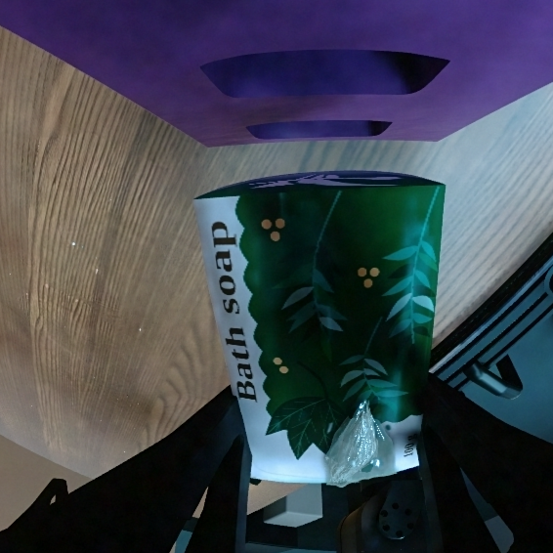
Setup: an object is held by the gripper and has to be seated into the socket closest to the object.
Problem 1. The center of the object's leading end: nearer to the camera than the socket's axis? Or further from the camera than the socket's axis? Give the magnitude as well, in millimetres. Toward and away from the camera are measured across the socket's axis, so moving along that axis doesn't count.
Nearer, 6.3 mm
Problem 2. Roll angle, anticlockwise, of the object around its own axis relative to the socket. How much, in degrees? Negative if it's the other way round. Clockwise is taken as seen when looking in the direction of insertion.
1
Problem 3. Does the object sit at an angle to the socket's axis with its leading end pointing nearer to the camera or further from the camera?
Nearer
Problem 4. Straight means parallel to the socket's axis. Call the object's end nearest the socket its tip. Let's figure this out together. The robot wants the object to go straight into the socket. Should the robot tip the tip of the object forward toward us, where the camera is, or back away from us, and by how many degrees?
Back away from us, 10 degrees.
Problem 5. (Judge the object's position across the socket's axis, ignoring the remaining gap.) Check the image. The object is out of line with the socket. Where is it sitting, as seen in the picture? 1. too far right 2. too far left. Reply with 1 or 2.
2
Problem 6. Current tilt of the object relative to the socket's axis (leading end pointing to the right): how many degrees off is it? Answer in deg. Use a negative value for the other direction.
-2
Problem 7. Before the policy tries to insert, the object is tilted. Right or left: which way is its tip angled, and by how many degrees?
Left, 2 degrees
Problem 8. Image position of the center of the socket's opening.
[324, 75]
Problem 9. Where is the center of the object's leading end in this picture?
[315, 172]
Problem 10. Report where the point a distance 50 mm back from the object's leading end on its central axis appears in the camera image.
[327, 363]
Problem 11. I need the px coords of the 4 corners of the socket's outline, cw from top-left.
[194, 59], [455, 56], [416, 96], [225, 100]
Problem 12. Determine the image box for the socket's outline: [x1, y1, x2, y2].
[194, 56, 455, 100]
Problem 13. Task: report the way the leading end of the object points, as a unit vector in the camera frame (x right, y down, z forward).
[-0.07, -0.95, -0.30]
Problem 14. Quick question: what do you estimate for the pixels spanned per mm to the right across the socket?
4.0
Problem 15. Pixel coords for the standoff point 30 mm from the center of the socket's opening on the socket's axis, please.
[328, 191]
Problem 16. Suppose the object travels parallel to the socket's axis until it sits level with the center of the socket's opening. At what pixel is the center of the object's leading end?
[311, 66]
